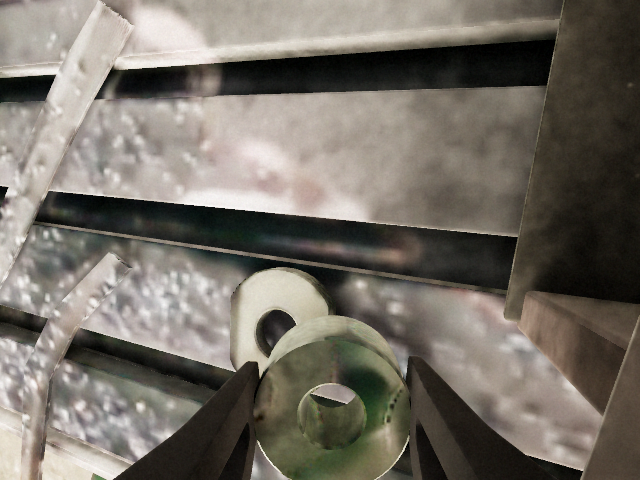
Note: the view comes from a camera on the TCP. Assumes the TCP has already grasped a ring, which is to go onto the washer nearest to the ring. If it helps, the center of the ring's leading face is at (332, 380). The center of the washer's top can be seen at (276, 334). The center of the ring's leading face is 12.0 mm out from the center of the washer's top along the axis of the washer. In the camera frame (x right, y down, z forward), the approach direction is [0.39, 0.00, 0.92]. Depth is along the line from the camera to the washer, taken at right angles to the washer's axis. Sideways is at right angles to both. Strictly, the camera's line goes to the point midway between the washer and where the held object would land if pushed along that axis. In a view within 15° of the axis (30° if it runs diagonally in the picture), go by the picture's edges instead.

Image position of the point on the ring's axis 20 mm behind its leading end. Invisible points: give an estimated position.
(331, 415)
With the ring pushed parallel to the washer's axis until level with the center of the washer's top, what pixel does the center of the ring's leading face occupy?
(345, 368)
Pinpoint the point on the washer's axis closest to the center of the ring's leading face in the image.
(258, 342)
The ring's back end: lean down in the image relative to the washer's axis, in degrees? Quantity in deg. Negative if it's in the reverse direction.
15
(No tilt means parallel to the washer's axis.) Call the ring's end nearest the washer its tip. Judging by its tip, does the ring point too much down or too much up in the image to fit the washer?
up
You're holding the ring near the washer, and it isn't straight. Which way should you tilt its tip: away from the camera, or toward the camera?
toward
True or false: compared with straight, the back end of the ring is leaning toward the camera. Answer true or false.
true
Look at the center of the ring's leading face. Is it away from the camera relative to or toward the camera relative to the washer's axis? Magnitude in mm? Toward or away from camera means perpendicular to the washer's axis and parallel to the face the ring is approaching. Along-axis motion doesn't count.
toward, 16.5 mm
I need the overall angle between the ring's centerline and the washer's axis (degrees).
21°
